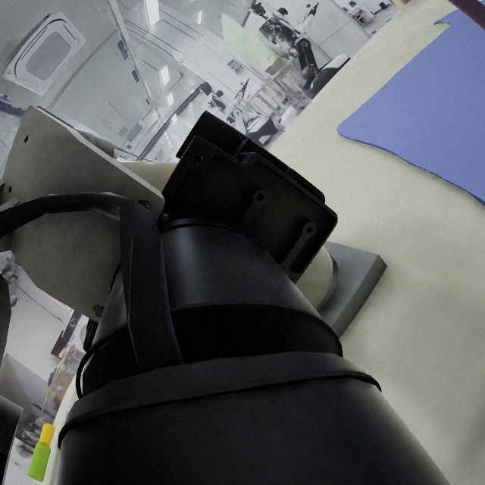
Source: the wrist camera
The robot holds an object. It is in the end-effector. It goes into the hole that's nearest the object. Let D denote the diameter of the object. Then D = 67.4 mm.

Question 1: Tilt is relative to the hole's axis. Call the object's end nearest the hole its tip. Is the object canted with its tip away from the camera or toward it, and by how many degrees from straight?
Tip toward the camera, 5°

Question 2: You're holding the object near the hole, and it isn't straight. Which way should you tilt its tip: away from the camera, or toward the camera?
away

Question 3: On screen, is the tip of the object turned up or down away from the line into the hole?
up

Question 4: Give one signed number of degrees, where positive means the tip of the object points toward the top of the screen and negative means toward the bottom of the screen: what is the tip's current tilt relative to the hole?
9

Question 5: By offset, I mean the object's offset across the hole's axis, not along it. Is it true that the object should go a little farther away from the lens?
Yes

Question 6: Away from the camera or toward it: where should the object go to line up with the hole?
Away from it
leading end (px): (307, 284)
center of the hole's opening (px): (306, 285)
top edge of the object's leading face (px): (325, 251)
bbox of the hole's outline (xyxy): [278, 253, 338, 320]
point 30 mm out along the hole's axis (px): (283, 267)
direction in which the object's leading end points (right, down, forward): [0.86, 0.46, 0.23]
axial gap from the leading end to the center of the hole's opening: 10 mm
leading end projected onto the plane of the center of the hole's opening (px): (314, 289)
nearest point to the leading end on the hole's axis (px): (299, 279)
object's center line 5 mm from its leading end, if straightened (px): (303, 281)
